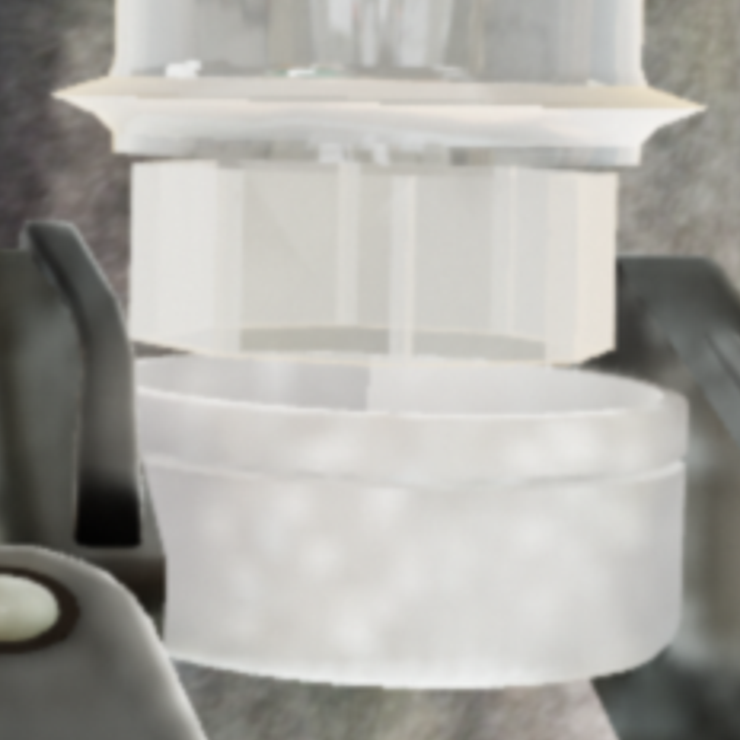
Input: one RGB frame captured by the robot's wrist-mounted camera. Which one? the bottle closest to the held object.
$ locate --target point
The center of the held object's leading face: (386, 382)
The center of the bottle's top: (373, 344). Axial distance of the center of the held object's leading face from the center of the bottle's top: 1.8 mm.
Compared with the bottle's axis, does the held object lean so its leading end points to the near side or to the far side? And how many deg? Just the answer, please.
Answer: 0.5° to the near side

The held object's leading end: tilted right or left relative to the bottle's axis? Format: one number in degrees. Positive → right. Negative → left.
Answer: 0.5

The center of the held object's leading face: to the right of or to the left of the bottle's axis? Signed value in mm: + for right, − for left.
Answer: 1
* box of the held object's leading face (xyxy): [90, 351, 687, 418]
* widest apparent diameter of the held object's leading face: 598 px
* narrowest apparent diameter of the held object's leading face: 63 px
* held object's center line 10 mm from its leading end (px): (380, 589)
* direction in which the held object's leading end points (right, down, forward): [0.03, -1.00, 0.01]
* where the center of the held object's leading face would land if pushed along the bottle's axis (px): (386, 344)
